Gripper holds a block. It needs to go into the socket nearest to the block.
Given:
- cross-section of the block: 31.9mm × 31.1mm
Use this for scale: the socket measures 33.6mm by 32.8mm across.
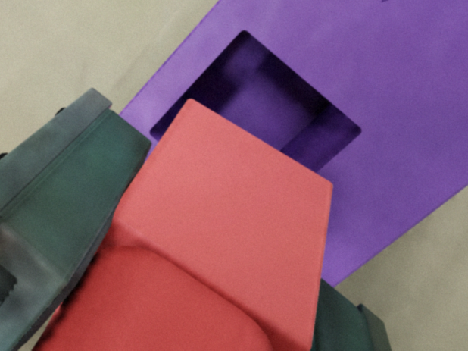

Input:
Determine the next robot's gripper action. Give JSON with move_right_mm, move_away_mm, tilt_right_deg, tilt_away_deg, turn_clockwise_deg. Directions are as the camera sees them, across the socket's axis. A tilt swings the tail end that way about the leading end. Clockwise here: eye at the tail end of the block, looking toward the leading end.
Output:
{"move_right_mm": 2.5, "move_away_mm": -9.2, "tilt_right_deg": 5, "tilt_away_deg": -10, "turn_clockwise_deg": 12}
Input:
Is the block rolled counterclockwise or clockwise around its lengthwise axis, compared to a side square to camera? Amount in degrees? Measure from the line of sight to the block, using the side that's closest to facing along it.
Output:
10 degrees clockwise
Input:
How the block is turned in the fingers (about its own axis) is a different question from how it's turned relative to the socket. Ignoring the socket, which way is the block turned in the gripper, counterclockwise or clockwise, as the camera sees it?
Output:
It's turned counterclockwise in the gripper.
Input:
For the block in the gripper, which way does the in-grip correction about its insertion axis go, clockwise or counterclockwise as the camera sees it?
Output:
clockwise
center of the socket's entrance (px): [249, 131]
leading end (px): [221, 193]
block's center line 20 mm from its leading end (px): [194, 257]
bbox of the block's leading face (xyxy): [128, 96, 335, 282]
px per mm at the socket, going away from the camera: 4.2
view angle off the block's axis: 37 degrees
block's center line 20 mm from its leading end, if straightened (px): [207, 244]
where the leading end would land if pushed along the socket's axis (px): [229, 165]
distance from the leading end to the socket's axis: 9.5 mm
